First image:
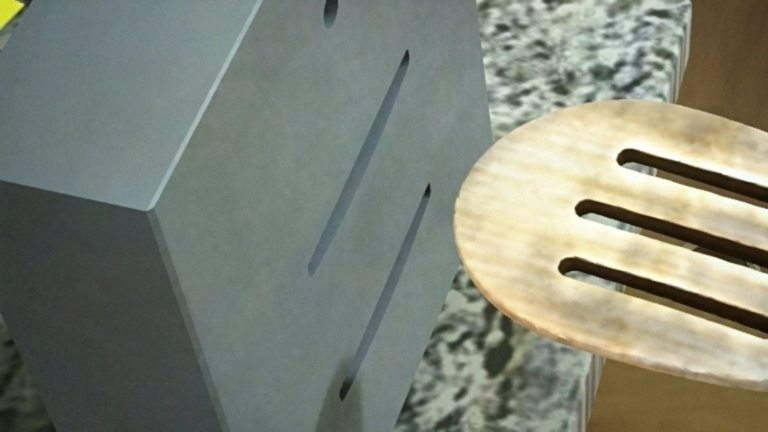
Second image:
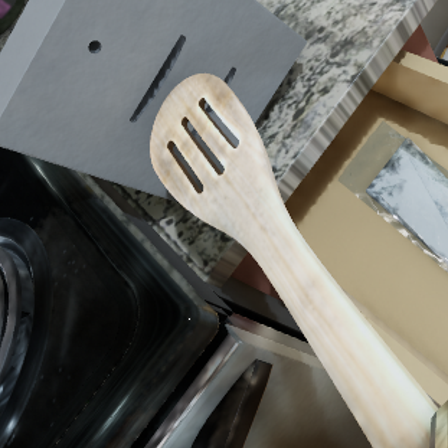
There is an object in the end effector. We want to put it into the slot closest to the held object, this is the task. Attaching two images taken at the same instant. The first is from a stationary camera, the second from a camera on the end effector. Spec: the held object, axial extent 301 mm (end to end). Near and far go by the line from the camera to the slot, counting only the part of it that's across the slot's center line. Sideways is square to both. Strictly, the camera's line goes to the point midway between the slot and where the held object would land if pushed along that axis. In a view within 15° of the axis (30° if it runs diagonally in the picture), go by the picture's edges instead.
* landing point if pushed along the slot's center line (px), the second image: (151, 80)
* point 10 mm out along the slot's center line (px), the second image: (167, 87)
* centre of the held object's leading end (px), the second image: (169, 97)
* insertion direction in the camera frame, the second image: [-0.56, -0.50, 0.66]
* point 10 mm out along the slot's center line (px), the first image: (409, 173)
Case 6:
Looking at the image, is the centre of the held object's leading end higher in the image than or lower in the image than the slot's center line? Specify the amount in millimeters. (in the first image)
0.9 mm higher
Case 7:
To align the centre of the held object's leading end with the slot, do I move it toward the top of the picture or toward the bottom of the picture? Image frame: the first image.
down
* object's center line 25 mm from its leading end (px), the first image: (587, 213)
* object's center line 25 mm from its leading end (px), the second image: (186, 121)
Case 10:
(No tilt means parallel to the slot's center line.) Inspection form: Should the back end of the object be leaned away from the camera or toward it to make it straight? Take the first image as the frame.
The back end should be leaned 7° away from the camera.
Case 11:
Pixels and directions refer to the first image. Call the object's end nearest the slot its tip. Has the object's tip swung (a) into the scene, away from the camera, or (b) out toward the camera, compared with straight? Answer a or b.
a
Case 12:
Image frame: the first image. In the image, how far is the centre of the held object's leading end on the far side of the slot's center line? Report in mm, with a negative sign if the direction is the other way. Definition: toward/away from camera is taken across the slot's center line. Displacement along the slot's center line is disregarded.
-5.0
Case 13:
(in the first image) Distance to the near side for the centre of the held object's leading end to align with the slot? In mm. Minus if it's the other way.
-5.0
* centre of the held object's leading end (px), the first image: (466, 180)
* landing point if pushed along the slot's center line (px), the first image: (354, 157)
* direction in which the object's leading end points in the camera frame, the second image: [-0.45, -0.59, 0.67]
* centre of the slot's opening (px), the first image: (361, 163)
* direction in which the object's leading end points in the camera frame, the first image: [-0.88, -0.26, 0.41]
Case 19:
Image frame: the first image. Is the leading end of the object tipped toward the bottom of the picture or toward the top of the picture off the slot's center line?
up
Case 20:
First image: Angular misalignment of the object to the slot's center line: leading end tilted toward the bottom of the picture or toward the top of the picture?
up
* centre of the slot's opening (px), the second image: (159, 80)
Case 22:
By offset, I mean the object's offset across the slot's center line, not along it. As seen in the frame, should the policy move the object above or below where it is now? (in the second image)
Above
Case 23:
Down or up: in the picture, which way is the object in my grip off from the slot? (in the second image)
down
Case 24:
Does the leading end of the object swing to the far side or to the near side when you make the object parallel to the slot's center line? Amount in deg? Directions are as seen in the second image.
1 degree to the near side
